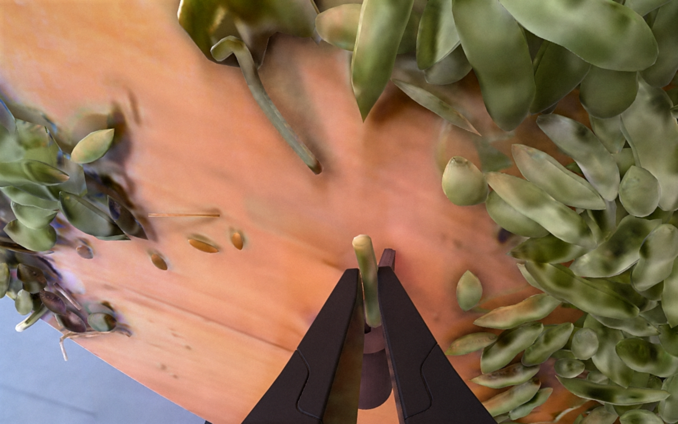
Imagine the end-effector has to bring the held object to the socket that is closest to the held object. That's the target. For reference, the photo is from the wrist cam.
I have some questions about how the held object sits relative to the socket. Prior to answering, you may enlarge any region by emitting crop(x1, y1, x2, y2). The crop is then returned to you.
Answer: crop(290, 230, 440, 380)
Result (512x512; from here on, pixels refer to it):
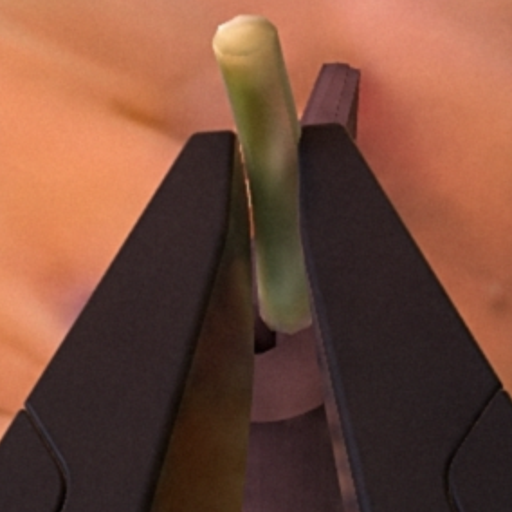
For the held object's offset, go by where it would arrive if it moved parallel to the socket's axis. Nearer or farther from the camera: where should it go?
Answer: farther
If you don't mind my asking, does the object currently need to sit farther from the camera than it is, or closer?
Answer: farther
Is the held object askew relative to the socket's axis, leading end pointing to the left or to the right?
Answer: right
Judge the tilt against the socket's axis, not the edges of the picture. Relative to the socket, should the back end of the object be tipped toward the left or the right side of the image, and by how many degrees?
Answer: Toward the right side, 7 degrees
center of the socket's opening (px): (253, 329)
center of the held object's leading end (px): (288, 313)
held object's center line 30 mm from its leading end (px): (251, 75)
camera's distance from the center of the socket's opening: 13.8 cm
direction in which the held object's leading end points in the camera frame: [0.15, 0.82, 0.55]
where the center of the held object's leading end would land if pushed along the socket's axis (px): (287, 357)
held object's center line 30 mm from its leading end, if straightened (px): (293, 71)
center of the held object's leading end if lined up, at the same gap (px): (253, 284)
